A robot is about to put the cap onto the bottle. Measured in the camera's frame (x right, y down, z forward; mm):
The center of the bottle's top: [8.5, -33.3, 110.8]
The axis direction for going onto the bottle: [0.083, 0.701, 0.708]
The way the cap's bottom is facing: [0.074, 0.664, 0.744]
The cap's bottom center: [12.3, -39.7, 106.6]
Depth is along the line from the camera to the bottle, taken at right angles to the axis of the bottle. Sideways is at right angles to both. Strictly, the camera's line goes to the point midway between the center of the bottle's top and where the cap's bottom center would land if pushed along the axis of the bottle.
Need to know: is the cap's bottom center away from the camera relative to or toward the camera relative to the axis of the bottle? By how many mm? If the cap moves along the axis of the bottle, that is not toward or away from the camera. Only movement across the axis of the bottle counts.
2 mm away

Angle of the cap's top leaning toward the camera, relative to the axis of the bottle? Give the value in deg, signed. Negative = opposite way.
+3

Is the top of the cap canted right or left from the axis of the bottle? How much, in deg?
1 degree right

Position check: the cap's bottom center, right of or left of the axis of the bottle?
Right
